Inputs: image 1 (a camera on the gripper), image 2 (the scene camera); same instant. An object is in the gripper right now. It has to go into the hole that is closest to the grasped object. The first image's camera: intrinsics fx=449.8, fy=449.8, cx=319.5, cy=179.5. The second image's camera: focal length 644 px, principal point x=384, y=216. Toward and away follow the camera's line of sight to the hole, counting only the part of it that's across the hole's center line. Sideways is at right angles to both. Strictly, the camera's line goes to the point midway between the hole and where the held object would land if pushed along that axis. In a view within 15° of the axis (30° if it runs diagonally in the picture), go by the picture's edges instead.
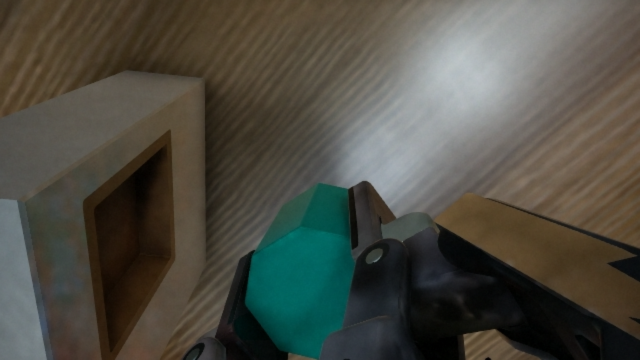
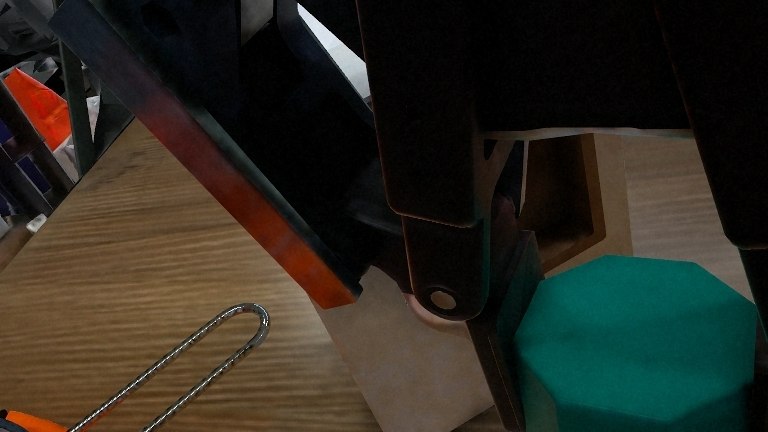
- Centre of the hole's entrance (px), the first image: x=141, y=238
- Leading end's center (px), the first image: x=265, y=250
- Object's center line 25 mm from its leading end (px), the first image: x=345, y=268
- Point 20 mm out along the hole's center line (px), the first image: x=214, y=245
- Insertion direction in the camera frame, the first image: [-0.99, -0.10, 0.00]
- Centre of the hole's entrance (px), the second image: x=514, y=206
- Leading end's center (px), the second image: x=579, y=344
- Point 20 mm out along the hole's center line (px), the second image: x=566, y=250
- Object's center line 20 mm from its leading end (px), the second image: x=640, y=411
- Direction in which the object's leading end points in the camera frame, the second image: [-0.29, -0.43, 0.85]
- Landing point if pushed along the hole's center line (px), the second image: x=496, y=261
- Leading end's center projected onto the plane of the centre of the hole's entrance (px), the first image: x=160, y=239
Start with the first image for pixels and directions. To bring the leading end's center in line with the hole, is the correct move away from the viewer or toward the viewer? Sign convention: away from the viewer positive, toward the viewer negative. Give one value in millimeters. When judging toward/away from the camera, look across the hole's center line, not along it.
-15
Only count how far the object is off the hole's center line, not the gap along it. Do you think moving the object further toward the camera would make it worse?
No
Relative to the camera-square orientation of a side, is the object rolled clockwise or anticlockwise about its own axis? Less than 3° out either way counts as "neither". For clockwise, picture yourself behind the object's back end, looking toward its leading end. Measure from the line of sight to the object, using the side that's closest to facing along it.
Anticlockwise
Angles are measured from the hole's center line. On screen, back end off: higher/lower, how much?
Lower, 7°
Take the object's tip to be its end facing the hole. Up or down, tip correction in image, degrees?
Down 7°
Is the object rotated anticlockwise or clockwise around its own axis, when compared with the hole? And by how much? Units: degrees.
Clockwise, 6°
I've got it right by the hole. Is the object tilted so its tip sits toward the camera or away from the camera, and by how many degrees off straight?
Tip away from the camera, 2°
